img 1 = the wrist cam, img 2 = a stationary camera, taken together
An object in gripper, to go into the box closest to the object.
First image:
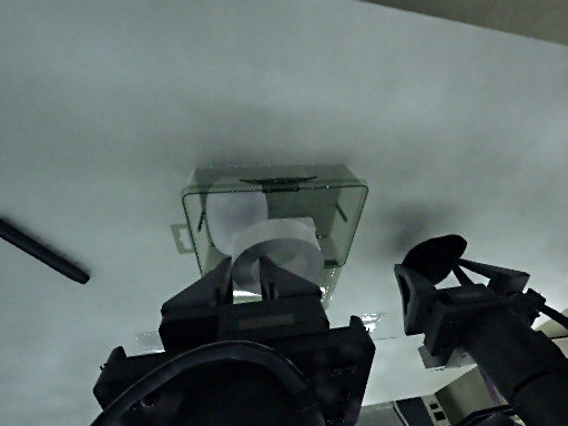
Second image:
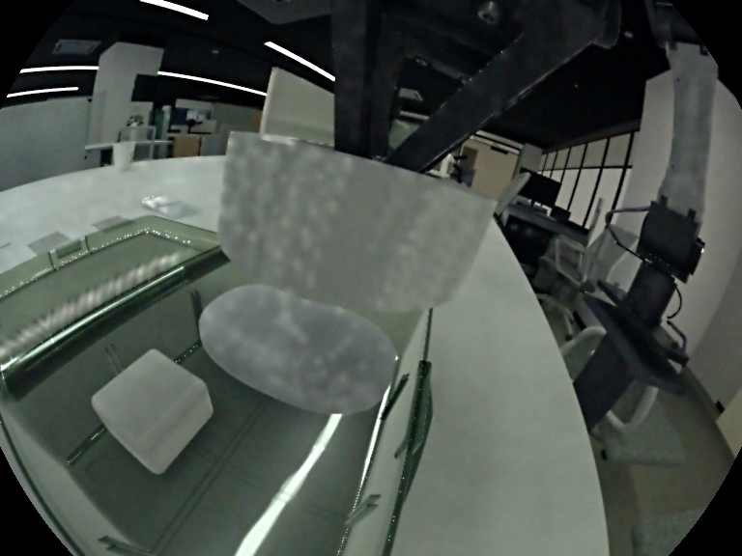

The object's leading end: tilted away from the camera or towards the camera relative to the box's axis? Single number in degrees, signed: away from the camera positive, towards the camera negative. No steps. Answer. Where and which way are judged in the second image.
+1.2
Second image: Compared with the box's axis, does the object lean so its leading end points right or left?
left
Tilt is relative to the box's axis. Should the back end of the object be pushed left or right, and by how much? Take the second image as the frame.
Left, 2.7°
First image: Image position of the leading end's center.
(275, 249)
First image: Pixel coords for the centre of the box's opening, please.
(278, 237)
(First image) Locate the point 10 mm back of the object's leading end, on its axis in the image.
(277, 258)
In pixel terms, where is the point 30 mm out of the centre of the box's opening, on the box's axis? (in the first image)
(283, 261)
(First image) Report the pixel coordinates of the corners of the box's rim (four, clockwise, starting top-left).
(181, 194), (369, 186), (343, 266), (203, 280)
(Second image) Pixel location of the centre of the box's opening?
(247, 334)
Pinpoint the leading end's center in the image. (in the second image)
(348, 236)
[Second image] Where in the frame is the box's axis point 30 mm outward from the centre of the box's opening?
(247, 246)
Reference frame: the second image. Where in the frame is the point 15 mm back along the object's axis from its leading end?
(363, 179)
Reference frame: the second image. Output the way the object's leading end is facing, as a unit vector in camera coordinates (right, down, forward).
[-0.27, 0.86, 0.43]
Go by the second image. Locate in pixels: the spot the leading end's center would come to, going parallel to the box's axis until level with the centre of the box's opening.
(327, 347)
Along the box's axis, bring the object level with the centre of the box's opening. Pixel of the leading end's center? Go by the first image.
(270, 218)
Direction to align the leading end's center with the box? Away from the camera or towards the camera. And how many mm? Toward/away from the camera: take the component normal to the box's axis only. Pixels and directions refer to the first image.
away, 26.1 mm
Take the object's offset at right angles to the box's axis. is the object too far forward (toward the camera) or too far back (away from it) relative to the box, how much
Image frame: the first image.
too far forward, 26.1 mm
